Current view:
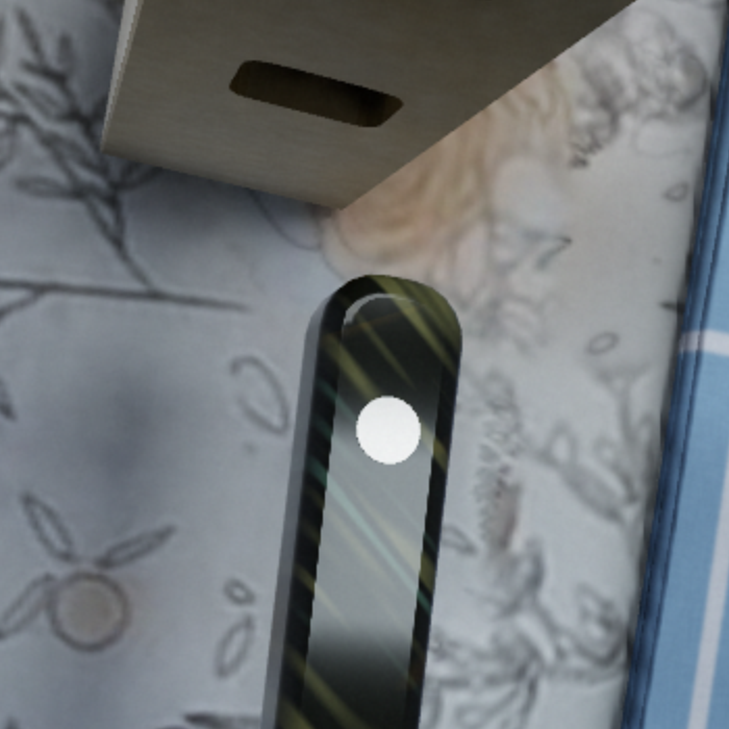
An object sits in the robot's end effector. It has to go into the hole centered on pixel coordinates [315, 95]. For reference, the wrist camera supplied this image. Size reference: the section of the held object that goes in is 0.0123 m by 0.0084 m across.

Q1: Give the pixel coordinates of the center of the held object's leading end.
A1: (389, 284)

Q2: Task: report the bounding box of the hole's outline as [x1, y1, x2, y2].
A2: [225, 55, 410, 130]

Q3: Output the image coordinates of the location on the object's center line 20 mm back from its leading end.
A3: (362, 517)

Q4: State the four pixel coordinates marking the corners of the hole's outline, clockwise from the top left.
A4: (246, 55), (410, 99), (375, 130), (225, 92)

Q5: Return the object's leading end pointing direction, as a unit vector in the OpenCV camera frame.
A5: [0.11, -0.99, 0.09]

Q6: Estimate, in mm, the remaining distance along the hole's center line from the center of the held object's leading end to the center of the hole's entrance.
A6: 17 mm

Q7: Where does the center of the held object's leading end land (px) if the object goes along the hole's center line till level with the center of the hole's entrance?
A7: (422, 88)

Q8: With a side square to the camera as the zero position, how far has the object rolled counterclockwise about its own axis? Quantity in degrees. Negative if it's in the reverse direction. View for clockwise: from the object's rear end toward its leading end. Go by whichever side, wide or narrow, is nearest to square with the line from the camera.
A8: -18

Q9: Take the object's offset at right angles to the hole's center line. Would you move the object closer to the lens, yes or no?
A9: No

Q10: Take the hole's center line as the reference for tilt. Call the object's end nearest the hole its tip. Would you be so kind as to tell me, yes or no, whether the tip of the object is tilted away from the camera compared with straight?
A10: Yes
